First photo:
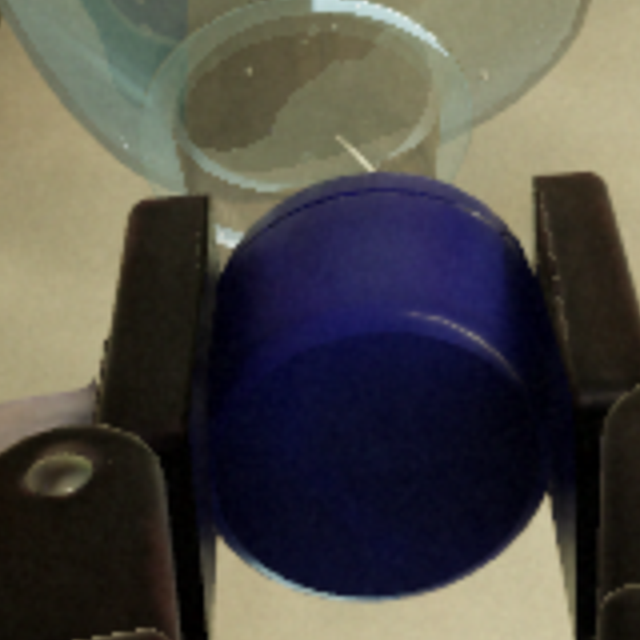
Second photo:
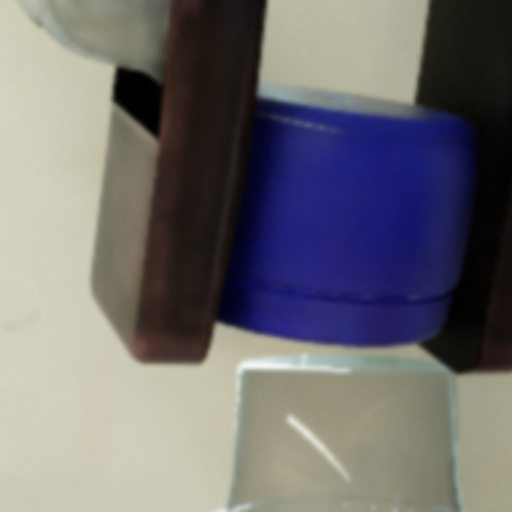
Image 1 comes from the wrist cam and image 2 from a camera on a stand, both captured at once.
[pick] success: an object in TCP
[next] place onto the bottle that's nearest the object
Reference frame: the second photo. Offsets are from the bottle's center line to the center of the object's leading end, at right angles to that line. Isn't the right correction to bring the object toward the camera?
No
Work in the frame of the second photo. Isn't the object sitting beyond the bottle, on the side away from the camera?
No
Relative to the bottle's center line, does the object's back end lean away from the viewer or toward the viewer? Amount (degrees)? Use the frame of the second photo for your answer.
Toward, 7.9 degrees
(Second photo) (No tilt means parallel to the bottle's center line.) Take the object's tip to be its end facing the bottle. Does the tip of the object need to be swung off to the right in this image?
Yes.
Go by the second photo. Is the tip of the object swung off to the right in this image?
No.
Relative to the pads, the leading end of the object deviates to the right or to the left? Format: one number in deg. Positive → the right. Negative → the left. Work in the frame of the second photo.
-0.5
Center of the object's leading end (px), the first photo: (376, 304)
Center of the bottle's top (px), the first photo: (317, 261)
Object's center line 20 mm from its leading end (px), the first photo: (378, 454)
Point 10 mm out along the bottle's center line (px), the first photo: (323, 343)
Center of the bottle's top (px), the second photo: (348, 366)
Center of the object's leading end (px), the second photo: (305, 309)
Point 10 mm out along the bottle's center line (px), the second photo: (350, 271)
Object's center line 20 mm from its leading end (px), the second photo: (333, 117)
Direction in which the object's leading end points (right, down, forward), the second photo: [-0.14, 0.96, 0.24]
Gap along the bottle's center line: 6 mm
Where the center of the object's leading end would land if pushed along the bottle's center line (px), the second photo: (304, 367)
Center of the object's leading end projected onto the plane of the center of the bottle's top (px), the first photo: (371, 256)
